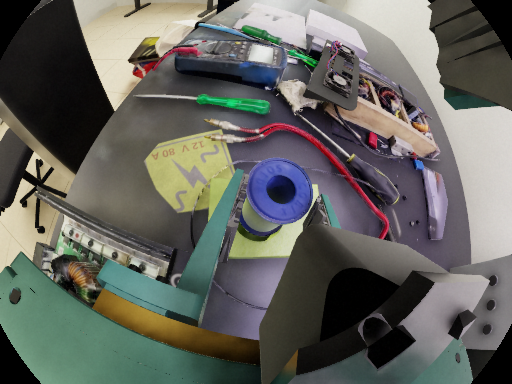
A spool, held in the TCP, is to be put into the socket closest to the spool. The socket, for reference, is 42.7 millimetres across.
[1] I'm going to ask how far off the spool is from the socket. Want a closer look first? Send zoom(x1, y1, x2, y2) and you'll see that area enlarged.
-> zoom(220, 170, 320, 270)
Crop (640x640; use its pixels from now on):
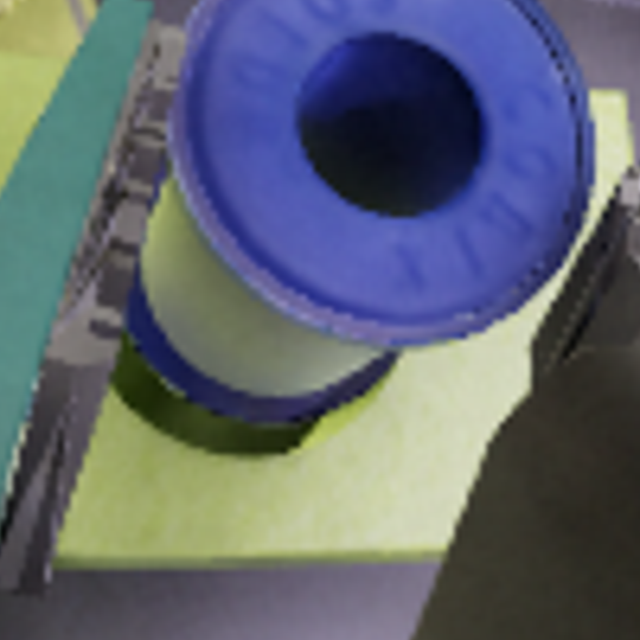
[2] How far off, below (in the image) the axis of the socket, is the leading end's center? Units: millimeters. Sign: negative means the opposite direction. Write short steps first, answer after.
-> Leading end at (268, 269), socket at (247, 289)
Gap along the axis ≈ 1.3 mm
Pushed straight in, it lands at (266, 272)
Its miss has a component of 17.6 px toward the top of the picture
Scale that way ≈ 7.65 px/mm
Offset = 17.6 / 7.65 = 2.3 mm
So: -2.3
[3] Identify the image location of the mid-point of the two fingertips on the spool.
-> (366, 192)
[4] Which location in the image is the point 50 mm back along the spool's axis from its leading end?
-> (384, 137)
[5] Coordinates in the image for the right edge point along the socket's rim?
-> (409, 296)
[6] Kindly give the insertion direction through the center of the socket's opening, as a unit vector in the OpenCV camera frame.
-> [-0.19, 0.35, 0.91]
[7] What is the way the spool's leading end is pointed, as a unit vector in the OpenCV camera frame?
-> [-0.18, 0.33, 0.93]
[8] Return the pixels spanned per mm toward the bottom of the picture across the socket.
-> 7.7
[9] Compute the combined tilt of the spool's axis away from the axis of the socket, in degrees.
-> 2 deg
